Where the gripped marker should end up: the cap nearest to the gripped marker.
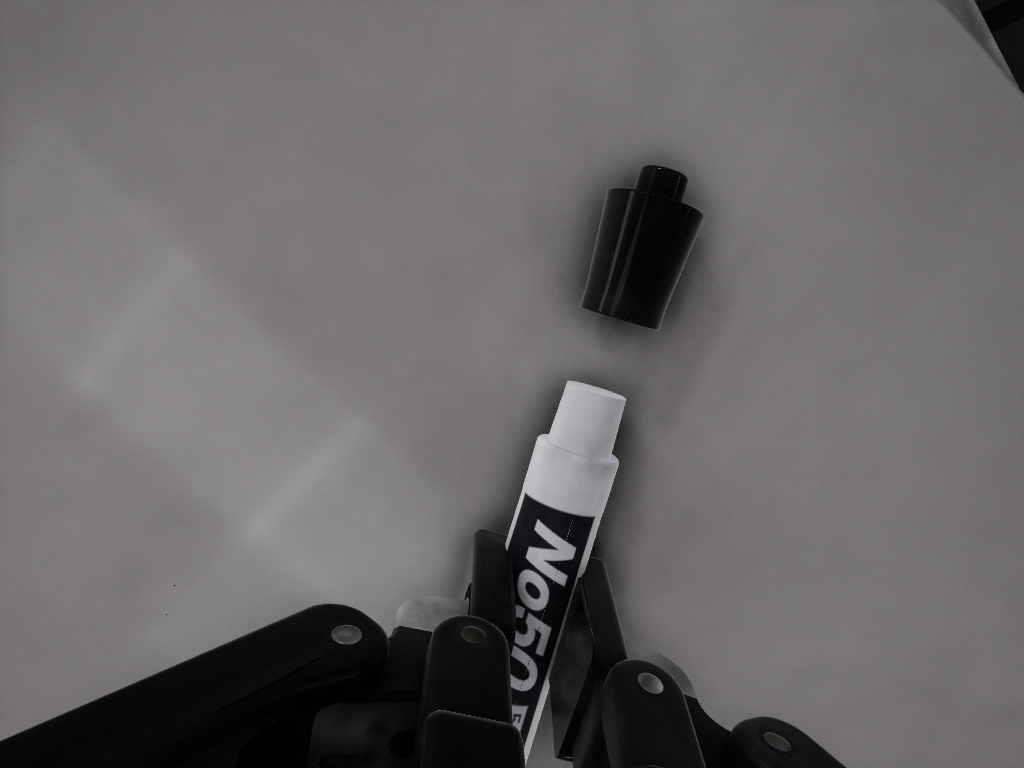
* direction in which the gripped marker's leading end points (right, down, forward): [0.28, -0.95, -0.13]
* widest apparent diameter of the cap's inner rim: 70 px
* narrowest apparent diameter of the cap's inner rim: 1 px
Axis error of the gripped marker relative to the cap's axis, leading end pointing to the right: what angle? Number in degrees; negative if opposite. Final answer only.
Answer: -0.3
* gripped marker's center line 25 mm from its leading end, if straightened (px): (559, 507)
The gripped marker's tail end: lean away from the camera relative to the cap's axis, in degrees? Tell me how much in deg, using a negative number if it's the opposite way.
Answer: -0.4
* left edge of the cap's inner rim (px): (585, 309)
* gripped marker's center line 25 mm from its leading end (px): (560, 508)
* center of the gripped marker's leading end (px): (596, 390)
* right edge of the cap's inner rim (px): (652, 329)
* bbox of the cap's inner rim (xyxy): [585, 309, 652, 329]
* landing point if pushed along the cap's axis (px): (619, 319)
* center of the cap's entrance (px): (618, 319)
